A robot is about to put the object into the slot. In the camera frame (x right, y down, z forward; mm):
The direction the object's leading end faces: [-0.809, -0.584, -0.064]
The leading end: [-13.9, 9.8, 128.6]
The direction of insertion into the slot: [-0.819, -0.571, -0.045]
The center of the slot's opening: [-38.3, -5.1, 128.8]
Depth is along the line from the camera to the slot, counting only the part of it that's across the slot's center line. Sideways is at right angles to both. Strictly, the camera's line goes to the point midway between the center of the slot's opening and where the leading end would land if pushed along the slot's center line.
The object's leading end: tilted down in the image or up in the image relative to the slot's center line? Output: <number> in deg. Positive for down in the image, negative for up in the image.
-0.8

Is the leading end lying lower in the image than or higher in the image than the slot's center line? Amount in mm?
Higher, 1.5 mm

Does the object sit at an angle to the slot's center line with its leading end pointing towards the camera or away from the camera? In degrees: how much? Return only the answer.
Towards, 1.2 deg
